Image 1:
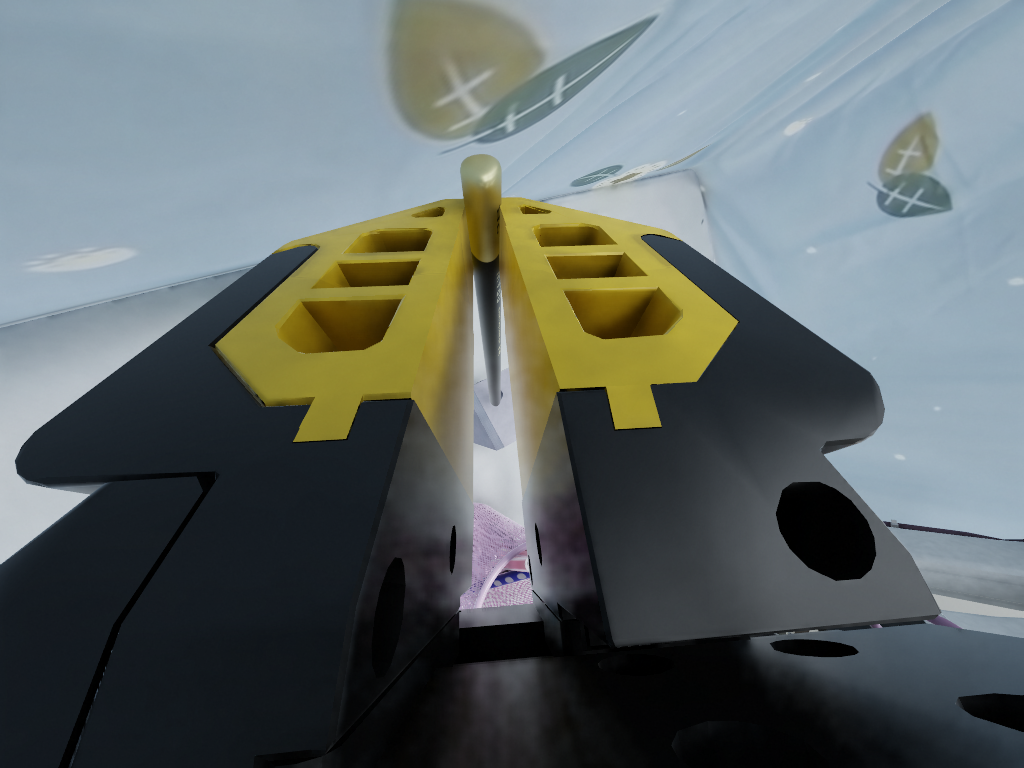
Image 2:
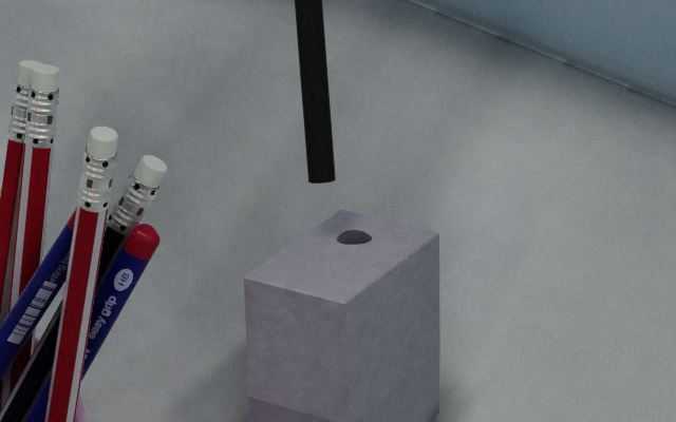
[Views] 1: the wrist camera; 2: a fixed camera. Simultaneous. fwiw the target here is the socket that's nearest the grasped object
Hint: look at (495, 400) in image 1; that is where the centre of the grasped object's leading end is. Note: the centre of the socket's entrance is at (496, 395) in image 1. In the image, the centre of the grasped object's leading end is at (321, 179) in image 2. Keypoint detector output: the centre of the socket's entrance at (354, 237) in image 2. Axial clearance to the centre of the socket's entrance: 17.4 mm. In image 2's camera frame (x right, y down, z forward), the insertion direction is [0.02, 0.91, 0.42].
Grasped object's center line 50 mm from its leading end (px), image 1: (493, 377)
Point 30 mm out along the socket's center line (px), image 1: (503, 384)
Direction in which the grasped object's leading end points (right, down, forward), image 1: [-0.03, 0.28, 0.96]
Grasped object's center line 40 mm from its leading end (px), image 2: (310, 31)
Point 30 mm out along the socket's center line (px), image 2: (352, 134)
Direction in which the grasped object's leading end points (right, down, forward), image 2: [0.07, 0.96, 0.27]
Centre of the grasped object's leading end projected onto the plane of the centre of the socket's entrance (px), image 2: (323, 239)
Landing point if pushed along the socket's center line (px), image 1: (491, 405)

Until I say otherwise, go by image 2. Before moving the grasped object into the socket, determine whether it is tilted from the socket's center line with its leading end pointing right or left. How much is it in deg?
Right, 3 degrees

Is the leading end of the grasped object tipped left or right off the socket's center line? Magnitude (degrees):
Right, 3 degrees

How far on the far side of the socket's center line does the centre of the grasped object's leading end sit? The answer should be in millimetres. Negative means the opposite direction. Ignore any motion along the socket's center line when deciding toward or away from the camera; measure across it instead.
-0.6

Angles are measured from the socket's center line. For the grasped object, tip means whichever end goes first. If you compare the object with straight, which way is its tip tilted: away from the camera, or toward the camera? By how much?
Toward the camera, 9 degrees

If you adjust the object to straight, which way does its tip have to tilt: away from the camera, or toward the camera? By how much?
Away from the camera, 9 degrees

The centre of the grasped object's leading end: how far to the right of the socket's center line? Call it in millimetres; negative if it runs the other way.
-8.2
